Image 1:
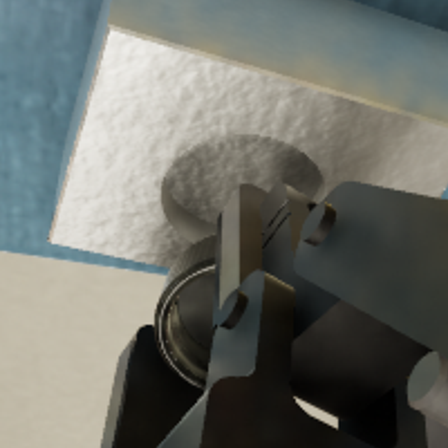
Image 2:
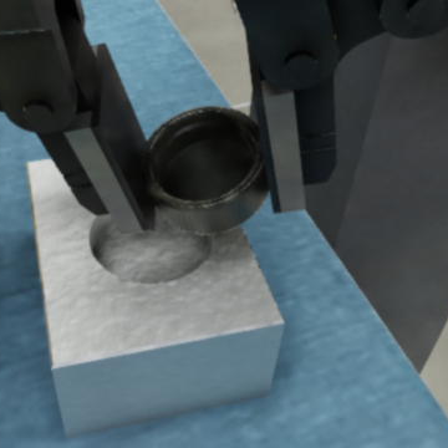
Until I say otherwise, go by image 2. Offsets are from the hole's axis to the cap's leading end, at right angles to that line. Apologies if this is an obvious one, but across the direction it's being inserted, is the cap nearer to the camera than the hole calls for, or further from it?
further
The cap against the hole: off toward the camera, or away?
away
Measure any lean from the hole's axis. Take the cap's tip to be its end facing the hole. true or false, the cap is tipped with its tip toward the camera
false
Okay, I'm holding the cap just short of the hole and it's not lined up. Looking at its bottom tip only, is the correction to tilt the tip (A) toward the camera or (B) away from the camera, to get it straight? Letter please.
A
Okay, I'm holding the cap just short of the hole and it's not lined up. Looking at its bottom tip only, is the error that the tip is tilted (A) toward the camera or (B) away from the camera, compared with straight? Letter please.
B
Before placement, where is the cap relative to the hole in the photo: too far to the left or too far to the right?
It's too far to the right.
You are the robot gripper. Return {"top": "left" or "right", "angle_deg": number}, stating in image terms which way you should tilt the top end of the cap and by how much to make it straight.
{"top": "right", "angle_deg": 13.6}
